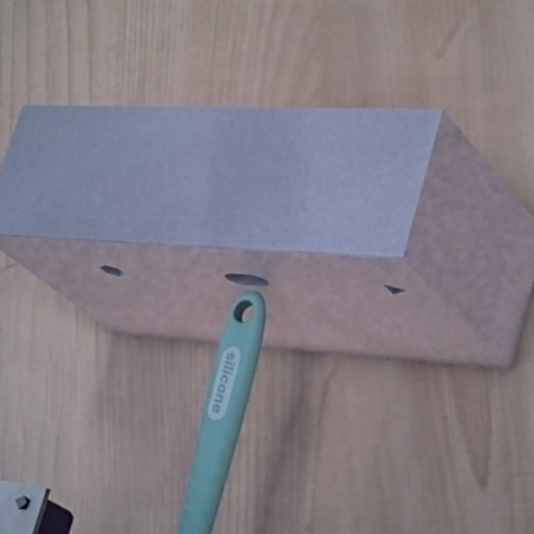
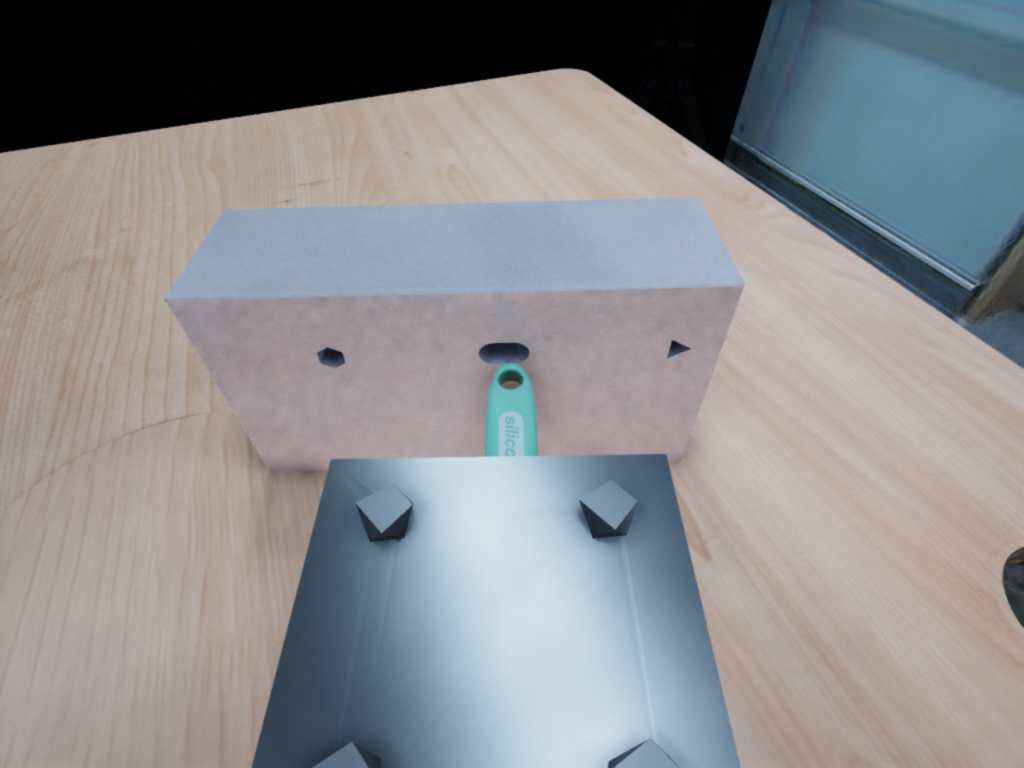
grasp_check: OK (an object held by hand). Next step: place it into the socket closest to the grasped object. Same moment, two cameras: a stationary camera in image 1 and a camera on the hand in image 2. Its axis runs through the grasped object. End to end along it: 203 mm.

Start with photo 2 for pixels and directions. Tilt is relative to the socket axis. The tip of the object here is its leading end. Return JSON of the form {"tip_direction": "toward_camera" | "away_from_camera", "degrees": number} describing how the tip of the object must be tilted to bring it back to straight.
{"tip_direction": "away_from_camera", "degrees": 5}

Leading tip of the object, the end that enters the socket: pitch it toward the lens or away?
Away

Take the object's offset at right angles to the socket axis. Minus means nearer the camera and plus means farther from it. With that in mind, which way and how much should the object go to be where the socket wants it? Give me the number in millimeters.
-2.7 mm

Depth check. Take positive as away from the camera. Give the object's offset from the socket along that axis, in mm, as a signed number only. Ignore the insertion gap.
+2.7

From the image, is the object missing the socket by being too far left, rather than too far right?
No
